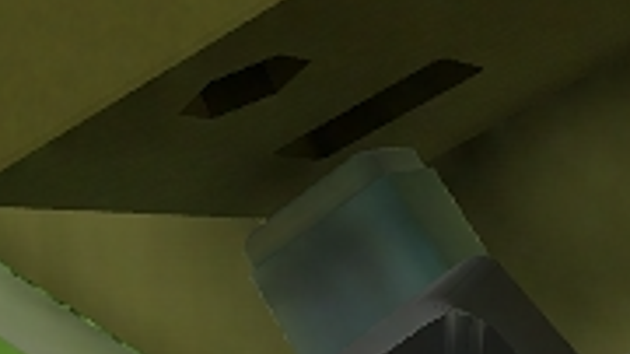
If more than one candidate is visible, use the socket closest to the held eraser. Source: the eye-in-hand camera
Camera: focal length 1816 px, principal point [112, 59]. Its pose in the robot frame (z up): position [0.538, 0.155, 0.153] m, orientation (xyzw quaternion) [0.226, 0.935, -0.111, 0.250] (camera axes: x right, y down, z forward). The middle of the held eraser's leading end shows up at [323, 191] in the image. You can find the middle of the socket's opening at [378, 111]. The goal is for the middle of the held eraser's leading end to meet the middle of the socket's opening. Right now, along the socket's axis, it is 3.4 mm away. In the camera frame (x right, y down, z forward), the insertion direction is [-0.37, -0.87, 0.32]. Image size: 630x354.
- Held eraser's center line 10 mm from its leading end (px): [384, 293]
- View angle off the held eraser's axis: 78°
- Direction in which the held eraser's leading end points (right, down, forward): [-0.48, -0.82, 0.32]
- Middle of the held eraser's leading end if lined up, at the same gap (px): [394, 147]
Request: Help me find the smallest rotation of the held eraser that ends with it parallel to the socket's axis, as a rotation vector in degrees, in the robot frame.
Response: [3, 0, -6]
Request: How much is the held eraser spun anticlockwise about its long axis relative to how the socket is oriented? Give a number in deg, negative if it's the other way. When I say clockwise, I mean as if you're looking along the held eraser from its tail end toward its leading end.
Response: 6
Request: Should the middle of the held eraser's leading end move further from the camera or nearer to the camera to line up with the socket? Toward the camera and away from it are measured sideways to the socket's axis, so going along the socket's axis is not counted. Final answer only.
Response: Nearer
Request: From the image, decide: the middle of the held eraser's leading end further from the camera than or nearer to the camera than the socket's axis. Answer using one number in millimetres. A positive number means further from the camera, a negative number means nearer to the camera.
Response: 4.2
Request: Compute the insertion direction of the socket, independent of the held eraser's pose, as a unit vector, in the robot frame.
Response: [0.00, -1.00, 0.00]
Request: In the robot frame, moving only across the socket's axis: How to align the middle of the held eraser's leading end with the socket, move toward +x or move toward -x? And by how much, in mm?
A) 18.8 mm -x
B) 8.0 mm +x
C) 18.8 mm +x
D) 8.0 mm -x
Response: D
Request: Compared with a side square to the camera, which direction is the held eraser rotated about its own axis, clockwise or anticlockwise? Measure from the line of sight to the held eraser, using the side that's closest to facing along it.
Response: Anticlockwise
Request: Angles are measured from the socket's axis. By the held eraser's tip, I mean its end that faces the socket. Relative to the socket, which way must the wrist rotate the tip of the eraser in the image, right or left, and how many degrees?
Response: Right, 7 degrees
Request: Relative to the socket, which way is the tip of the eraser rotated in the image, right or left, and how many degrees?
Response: Left, 7 degrees
